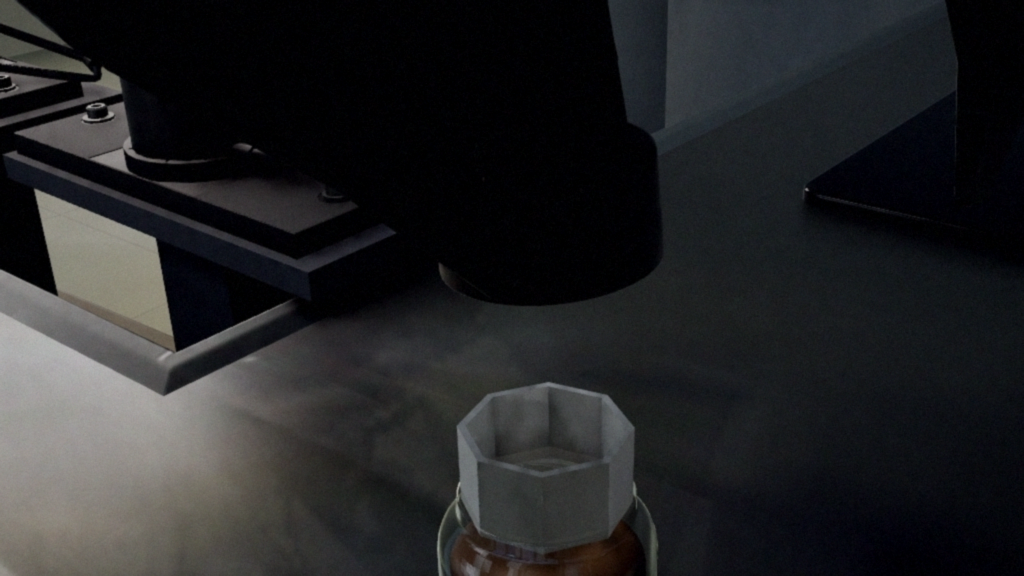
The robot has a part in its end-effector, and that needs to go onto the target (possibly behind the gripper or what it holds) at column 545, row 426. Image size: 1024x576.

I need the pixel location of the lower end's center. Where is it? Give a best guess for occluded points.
[551, 259]
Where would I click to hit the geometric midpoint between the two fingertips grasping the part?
[596, 187]
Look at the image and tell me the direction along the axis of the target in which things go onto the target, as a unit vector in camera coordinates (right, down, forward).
[0.03, 0.90, 0.43]
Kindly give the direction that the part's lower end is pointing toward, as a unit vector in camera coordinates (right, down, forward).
[0.10, 0.91, 0.40]
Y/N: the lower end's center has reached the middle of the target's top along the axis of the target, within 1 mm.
no
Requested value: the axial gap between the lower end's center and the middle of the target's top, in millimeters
33
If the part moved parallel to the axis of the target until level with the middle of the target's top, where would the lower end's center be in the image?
[555, 430]
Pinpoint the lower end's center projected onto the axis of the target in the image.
[541, 255]
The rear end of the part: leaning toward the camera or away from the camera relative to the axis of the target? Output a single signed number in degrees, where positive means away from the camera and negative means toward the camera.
2
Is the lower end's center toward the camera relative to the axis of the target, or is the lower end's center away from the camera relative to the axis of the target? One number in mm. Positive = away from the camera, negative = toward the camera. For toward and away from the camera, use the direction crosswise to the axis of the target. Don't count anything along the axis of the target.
-1
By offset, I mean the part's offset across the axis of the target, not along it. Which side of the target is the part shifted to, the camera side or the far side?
The camera side, 1 mm.
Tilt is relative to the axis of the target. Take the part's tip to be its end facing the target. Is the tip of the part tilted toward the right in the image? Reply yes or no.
yes
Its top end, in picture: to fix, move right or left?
right
